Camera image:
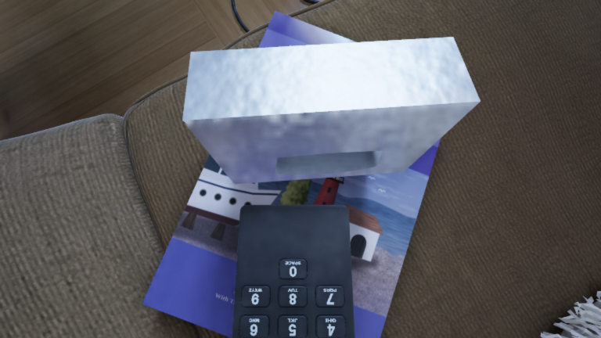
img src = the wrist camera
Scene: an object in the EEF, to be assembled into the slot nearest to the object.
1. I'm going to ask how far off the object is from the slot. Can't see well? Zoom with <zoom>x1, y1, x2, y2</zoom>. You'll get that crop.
<zoom>140, 30, 430, 320</zoom>
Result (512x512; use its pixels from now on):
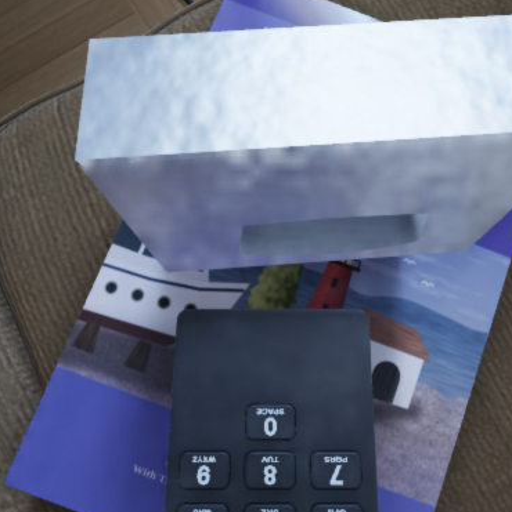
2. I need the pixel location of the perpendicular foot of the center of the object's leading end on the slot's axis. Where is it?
[340, 303]
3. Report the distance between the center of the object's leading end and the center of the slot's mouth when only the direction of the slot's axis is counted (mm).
17.5
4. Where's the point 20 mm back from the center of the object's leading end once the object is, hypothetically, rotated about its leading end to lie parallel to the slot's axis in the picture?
[279, 395]
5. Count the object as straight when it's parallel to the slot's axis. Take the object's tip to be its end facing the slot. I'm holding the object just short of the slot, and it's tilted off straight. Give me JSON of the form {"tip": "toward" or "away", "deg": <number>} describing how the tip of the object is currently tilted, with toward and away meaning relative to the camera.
{"tip": "toward", "deg": 6}
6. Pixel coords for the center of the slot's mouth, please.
[331, 237]
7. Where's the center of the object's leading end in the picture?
[274, 310]
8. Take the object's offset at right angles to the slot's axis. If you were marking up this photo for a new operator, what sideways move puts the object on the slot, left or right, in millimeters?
Right, 16.4 mm
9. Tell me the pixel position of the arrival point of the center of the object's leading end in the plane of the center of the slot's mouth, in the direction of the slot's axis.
[269, 246]
